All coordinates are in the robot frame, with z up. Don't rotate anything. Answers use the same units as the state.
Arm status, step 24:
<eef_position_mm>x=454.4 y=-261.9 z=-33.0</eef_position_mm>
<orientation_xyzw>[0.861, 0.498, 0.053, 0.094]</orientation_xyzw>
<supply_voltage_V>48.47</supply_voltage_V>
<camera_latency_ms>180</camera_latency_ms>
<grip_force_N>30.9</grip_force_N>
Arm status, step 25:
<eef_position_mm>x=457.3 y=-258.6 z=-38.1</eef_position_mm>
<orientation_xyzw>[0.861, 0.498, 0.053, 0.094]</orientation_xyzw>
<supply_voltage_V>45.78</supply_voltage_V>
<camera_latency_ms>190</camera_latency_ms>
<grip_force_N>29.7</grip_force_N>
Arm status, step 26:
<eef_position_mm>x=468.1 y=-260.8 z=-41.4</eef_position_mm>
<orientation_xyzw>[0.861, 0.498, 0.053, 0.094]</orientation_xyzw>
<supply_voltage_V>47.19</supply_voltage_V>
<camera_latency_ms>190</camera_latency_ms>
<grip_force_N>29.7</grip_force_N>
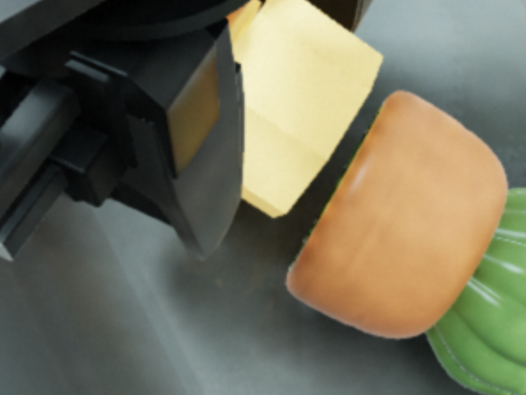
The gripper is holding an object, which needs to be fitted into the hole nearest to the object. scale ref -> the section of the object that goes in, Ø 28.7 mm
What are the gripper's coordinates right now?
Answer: x=468.1 y=-260.8 z=-41.4
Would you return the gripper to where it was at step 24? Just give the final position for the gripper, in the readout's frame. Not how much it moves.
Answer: x=454.4 y=-261.9 z=-33.0
